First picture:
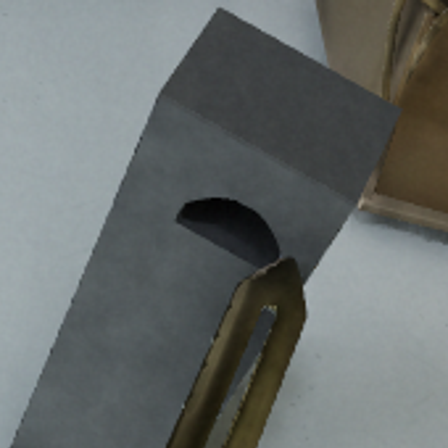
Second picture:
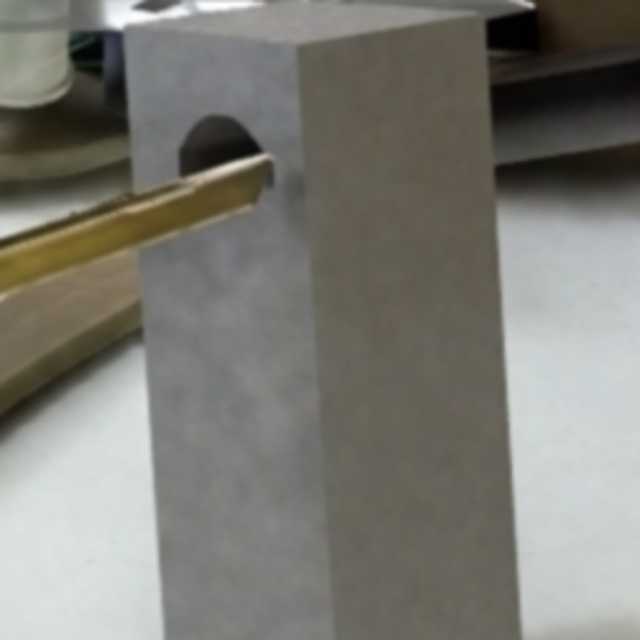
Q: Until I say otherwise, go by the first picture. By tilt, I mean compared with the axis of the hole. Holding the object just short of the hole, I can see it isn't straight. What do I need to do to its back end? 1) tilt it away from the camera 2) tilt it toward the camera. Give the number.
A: 2
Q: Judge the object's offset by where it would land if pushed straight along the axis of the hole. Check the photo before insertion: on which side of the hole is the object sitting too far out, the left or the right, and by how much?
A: The right, 8.3 mm
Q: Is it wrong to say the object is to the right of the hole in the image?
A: No
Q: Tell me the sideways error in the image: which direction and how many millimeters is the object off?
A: Right, 8.3 mm
